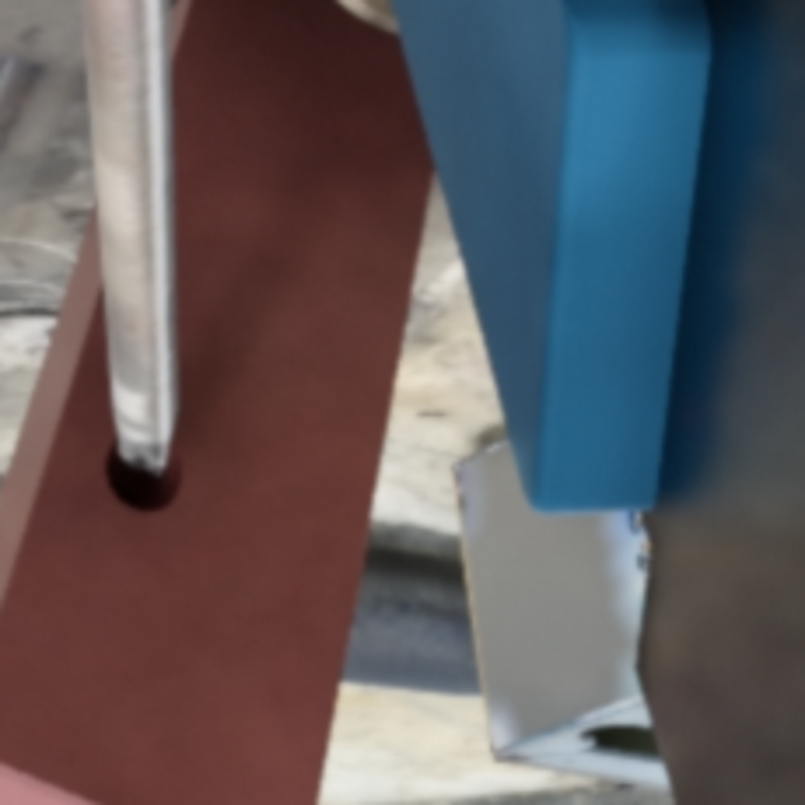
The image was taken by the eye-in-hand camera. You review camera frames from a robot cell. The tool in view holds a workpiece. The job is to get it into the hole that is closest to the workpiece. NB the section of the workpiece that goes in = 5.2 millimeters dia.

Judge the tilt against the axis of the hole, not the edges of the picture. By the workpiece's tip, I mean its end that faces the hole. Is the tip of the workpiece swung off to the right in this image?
Yes.
